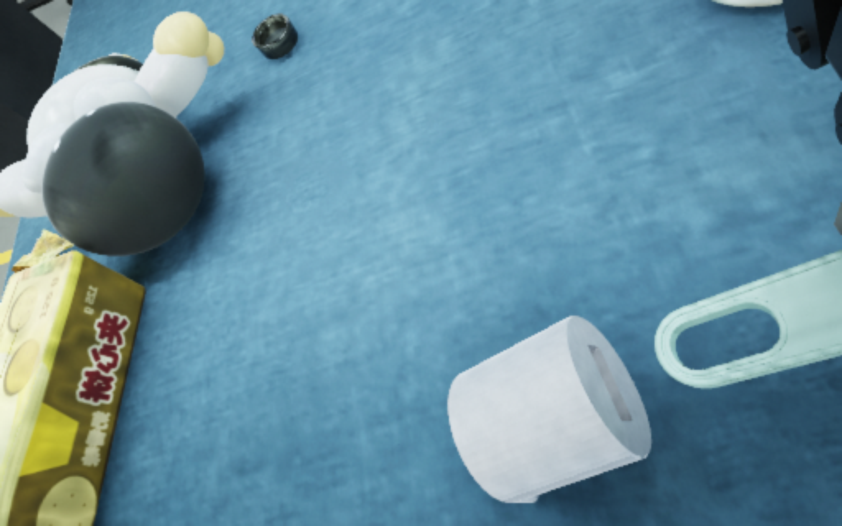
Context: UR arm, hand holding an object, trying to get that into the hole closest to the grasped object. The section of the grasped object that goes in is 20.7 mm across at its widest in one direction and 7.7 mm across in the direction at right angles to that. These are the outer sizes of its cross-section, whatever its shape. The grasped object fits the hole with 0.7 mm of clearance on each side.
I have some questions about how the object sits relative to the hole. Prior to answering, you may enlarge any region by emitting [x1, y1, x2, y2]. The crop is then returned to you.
[490, 160, 830, 500]
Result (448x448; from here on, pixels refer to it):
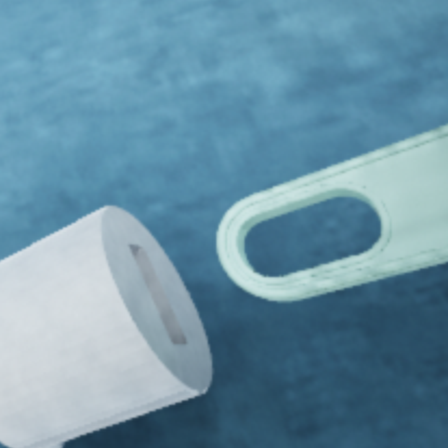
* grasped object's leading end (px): (223, 262)
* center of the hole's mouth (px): (157, 293)
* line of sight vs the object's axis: 81°
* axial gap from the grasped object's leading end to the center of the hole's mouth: 15 mm
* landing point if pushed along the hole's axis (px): (156, 291)
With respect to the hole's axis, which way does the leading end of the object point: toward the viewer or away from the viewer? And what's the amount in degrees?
3° toward
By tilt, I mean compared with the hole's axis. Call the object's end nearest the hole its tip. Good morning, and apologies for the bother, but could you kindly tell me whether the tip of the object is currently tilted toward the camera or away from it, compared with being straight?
Toward
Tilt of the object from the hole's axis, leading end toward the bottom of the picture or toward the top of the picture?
up
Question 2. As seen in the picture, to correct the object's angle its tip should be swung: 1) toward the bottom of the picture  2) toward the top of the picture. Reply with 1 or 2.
1
